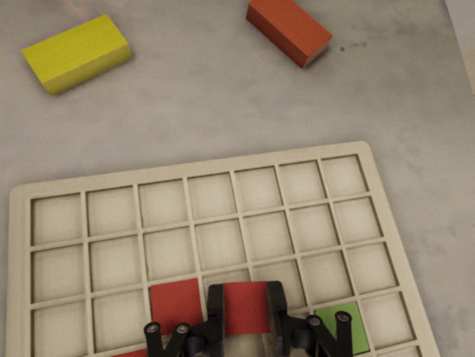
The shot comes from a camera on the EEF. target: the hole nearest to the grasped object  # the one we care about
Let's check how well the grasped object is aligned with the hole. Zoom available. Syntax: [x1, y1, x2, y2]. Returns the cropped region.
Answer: [170, 207, 320, 357]
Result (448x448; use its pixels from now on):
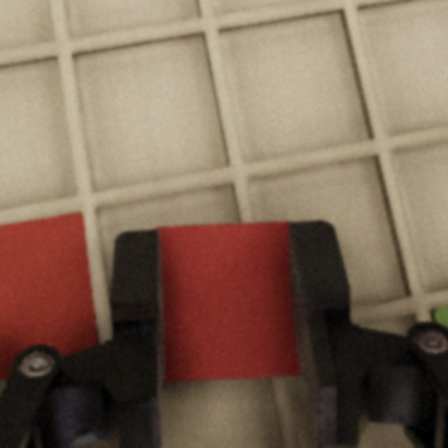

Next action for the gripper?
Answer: Tilt the grasped object's rear end 6° right and 3° toward the top of the picture, pivoting on its leading end. Twist it 8° counterclockwise, as seen from its rear end. Move the grasped object 8.7 mm left and 4.8 mm toward the top of the picture. Then guide it straight in.

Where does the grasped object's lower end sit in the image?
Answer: [226, 297]

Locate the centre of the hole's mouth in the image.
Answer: [177, 268]

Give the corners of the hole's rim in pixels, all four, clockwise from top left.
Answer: [94, 208], [234, 181], [262, 330], [117, 363]

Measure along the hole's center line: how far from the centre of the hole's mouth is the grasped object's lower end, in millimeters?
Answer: Can't tell exactly when looking along the axis: roughly 0 to 8 mm. A look from the side would help.

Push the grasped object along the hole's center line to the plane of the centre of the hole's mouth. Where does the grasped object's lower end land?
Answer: [224, 296]
